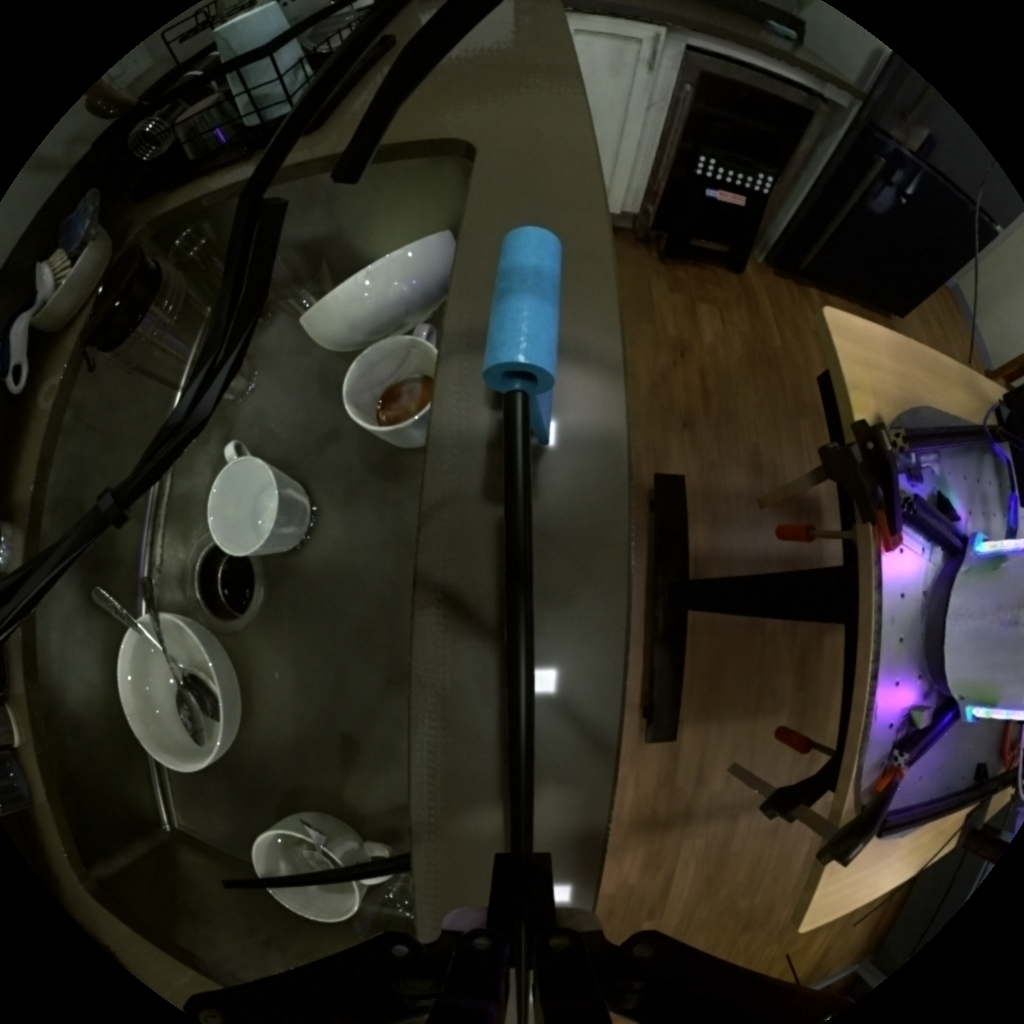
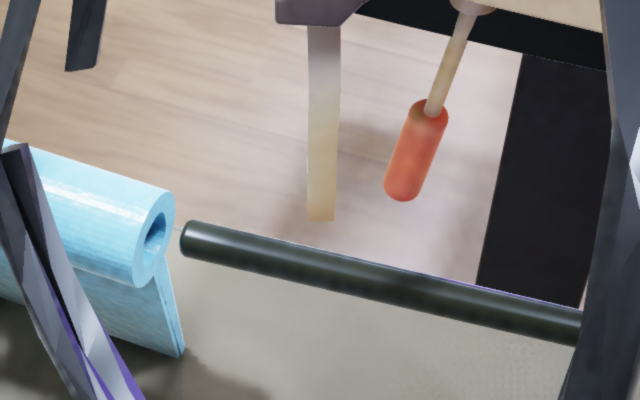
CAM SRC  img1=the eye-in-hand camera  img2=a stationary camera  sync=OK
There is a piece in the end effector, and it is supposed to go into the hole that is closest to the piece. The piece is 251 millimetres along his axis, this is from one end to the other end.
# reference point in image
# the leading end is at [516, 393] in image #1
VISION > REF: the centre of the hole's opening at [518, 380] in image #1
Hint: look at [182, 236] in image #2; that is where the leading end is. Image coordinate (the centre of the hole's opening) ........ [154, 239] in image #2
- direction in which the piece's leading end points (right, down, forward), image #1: [-0.01, -0.98, 0.18]
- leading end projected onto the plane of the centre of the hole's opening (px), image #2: [153, 227]
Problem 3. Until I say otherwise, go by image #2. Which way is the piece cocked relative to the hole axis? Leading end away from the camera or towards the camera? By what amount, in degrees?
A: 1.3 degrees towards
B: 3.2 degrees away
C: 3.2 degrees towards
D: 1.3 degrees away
C
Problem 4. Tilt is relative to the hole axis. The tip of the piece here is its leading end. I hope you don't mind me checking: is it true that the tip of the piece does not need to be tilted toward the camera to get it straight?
Yes
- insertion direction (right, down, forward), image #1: [0.09, -0.98, 0.18]
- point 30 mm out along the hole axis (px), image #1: [509, 471]
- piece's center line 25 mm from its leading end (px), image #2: [292, 262]
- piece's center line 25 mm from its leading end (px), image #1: [517, 474]
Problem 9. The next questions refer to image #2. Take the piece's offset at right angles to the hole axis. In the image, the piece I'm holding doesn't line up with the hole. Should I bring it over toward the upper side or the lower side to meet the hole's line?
lower
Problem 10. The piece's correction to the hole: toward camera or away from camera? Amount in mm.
Away from camera, 3.7 mm.
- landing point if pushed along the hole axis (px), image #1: [518, 373]
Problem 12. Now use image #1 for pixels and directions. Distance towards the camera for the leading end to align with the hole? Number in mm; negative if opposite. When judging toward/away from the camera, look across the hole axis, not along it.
-4.5
